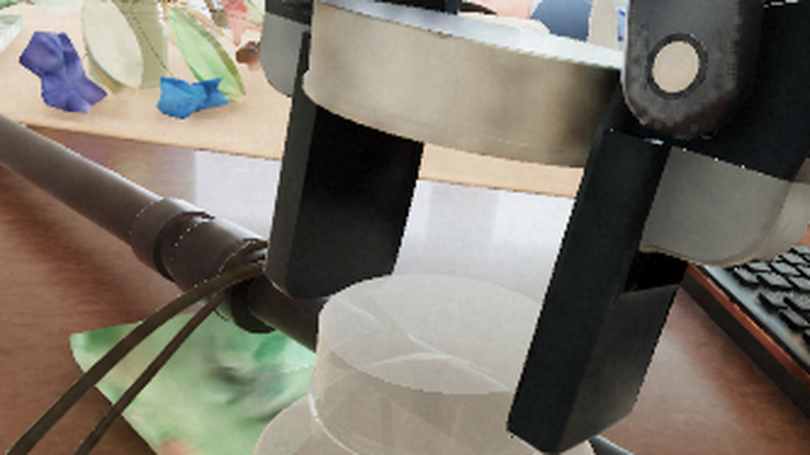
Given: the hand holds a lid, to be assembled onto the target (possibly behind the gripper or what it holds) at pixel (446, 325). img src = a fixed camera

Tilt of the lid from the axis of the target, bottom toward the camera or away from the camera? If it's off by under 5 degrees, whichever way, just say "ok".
ok
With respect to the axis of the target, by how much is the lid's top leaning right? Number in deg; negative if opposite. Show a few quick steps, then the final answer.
Bottom at (487, 119)
10 mm back along its center line: (502, 37)
If it were straight, that would be at (499, 37)
The difference has a component of 3.2 px right
At about 8.25 px/mm, that's 3.2 / 8.25 = 0.4 mm
Its top leans asin(0.4 / 10) = 2° that way, so its bottom points left
So: 2
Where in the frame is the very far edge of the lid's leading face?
(489, 94)
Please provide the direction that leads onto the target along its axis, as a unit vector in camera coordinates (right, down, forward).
[-0.16, 0.89, 0.43]
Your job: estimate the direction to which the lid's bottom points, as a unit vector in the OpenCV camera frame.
[-0.20, 0.90, 0.38]
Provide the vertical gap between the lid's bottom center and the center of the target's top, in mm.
30.8
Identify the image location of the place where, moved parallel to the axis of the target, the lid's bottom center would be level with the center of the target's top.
(457, 330)
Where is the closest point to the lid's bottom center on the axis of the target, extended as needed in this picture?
(474, 115)
